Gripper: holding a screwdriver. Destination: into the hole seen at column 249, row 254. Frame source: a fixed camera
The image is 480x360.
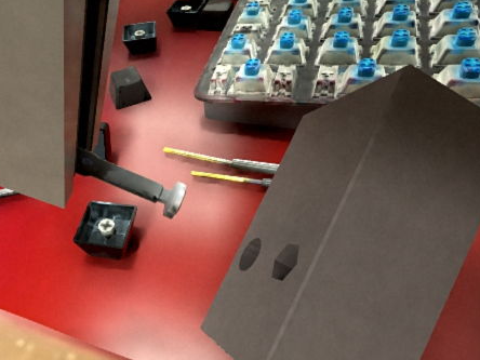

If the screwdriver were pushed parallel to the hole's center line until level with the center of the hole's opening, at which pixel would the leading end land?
[266, 248]

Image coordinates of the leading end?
[180, 202]

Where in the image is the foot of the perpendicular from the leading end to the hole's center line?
[169, 212]

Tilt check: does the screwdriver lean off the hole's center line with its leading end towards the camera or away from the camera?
Towards

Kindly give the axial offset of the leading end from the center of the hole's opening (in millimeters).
19.3 mm

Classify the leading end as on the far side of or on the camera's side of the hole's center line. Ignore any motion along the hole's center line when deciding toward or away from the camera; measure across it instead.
Camera's side

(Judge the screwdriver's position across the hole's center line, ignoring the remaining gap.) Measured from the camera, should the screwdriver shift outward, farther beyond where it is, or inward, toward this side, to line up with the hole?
Outward

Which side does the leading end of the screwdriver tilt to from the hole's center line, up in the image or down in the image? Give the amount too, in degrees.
Up, 5 degrees

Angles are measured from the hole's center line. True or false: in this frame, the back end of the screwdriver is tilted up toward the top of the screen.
False

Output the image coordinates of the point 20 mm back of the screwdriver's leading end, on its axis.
[81, 161]

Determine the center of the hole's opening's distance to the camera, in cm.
8.7 cm

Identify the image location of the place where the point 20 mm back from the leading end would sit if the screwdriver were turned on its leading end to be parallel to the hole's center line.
[85, 152]

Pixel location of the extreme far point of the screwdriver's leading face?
[177, 201]

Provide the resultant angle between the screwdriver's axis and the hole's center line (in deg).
6 degrees
